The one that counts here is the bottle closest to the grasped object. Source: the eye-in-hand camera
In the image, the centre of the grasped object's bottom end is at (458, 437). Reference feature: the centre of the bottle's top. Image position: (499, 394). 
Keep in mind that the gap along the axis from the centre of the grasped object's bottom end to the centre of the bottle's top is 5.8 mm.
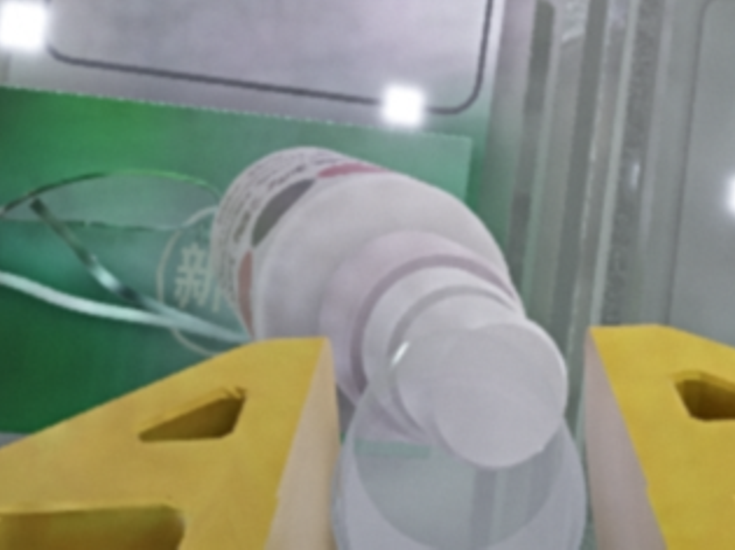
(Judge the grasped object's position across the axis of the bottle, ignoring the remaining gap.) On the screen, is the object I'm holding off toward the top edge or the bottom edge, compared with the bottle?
bottom
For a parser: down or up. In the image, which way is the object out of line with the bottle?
down
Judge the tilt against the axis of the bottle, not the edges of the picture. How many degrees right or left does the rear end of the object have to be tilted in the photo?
14° right.
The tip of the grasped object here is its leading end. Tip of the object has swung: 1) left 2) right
2
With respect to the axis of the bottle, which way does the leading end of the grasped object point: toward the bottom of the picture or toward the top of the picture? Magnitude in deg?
5° down
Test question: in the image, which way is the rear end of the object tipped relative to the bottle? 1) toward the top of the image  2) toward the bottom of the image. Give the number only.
1
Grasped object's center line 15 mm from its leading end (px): (458, 473)
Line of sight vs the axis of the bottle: 19°
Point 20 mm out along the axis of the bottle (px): (575, 455)
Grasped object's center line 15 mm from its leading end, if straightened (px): (511, 491)
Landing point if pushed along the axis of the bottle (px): (441, 420)
